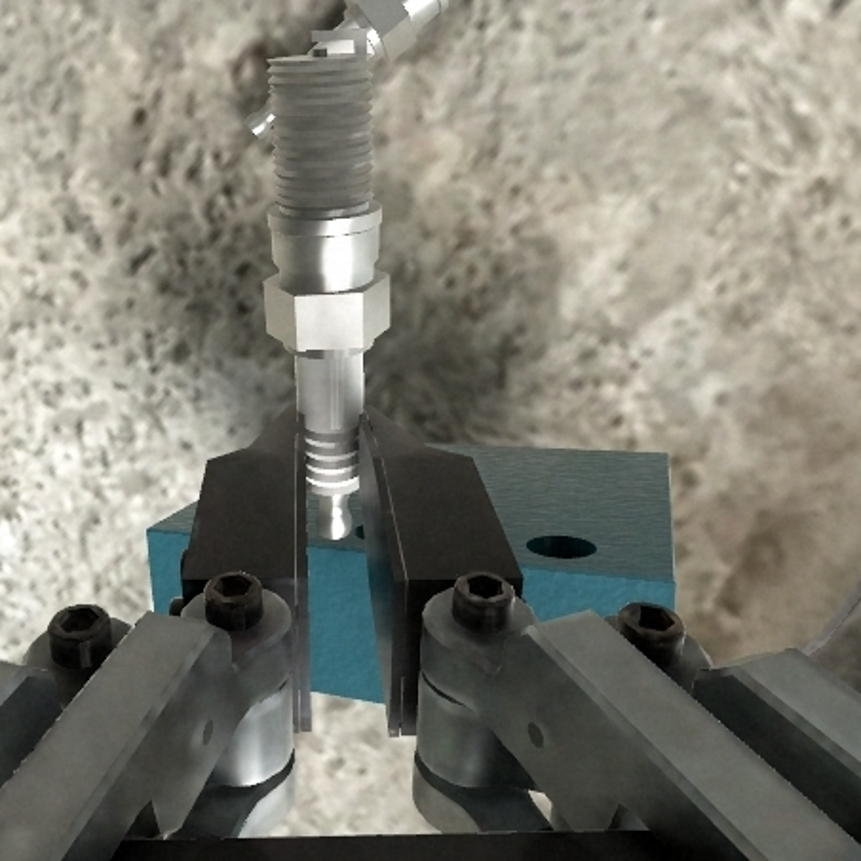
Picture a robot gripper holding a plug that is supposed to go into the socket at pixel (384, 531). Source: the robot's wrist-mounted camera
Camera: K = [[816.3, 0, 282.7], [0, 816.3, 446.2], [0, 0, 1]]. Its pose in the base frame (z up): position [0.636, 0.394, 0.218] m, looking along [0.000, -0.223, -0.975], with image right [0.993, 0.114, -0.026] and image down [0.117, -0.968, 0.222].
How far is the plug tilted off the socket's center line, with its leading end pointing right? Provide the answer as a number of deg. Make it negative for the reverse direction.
-1
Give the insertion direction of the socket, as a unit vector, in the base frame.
[0.17, -0.99, 0.00]
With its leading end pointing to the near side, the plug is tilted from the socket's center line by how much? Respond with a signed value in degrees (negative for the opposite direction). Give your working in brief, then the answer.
If it were straight, the plug would be seen about 71° from end-on
It's seen about 56° from end-on
Its rear end leans 71 - 56 = 15° to the near side, so its leading end points to the far side
So: -15
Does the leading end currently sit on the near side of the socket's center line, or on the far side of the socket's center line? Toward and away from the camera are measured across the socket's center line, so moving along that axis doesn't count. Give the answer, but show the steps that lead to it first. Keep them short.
Leading end at [334, 529], socket at [384, 531]
Gap along the axis ≈ 3.2 mm
Pushed straight in, it lands at [334, 547]
Its miss has a component of 14.9 px to the near side
Scale that way ≈ 1.9 px/mm
Offset = 14.9 / 1.9 = 7.8 mm
So: near side
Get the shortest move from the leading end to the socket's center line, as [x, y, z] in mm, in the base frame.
[9.0, 1.5, -7.4]
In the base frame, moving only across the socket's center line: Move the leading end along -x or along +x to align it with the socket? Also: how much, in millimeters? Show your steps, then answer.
Move right ≈ 8.7 mm, along [0.98, 0.17, 0.05]
Move to the far side ≈ 7.8 mm, along [0.05, 0.01, -1.00]
x: 8.7 × 0.98 + 7.8 × 0.05 = 8.9 mm
So: +x, 8.9 mm
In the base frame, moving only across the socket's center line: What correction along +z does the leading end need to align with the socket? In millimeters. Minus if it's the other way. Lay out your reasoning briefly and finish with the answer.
Move right ≈ 8.7 mm, along [0.98, 0.17, 0.05]
Move to the far side ≈ 7.8 mm, along [0.05, 0.01, -1.00]
z: 8.7 × 0.05 + 7.8 × -1.0 = -7.4 mm
So: -7.4
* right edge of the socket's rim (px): [415, 530]
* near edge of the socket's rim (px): [385, 541]
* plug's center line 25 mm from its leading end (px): [330, 396]
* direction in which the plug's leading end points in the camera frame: [0.06, 0.88, 0.47]
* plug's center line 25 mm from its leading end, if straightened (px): [328, 384]
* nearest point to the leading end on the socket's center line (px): [383, 514]
